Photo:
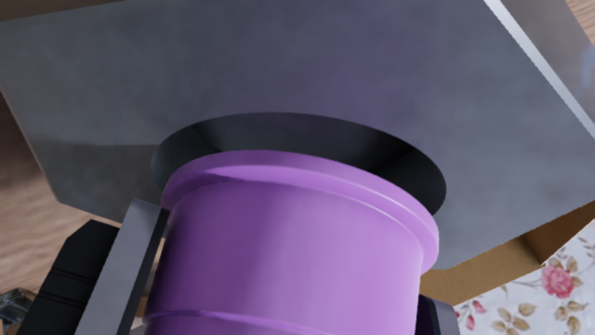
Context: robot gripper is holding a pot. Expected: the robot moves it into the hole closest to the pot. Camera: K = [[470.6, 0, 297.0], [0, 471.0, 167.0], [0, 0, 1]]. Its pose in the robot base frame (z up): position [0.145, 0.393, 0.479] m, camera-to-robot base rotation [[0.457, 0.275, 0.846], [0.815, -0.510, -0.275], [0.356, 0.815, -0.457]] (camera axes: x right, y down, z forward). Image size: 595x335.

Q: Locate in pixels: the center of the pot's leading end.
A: (298, 227)
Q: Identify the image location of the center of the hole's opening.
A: (296, 194)
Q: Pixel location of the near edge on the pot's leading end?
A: (307, 153)
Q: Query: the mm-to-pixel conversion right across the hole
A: 4.8
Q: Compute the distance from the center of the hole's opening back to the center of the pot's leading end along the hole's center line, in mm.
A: 5.0 mm
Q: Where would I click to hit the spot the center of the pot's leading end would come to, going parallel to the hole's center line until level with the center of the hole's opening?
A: (300, 205)
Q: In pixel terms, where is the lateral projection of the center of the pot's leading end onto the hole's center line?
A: (294, 217)
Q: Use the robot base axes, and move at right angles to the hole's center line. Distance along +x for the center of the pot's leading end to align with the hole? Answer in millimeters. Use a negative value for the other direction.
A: -5.1
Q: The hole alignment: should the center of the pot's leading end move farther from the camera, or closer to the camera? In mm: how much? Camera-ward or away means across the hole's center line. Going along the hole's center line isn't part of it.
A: closer, 5.4 mm
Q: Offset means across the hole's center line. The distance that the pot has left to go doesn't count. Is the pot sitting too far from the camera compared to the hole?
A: Yes
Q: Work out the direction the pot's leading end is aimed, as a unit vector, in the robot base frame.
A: [0.29, 0.43, -0.86]
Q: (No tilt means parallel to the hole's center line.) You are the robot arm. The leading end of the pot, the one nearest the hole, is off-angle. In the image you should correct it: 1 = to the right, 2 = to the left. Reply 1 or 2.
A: 2
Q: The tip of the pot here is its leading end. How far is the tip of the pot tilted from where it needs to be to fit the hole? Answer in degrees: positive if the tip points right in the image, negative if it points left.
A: +5°
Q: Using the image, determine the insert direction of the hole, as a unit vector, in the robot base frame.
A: [0.20, 0.39, -0.90]
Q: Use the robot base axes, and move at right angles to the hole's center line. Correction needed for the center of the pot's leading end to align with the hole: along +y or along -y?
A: +y
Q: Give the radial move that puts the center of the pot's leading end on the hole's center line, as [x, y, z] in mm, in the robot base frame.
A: [-5.1, 2.0, -0.2]
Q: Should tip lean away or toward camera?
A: toward
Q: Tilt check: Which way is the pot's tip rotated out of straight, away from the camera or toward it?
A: The tip is rotated 4° away from the camera.
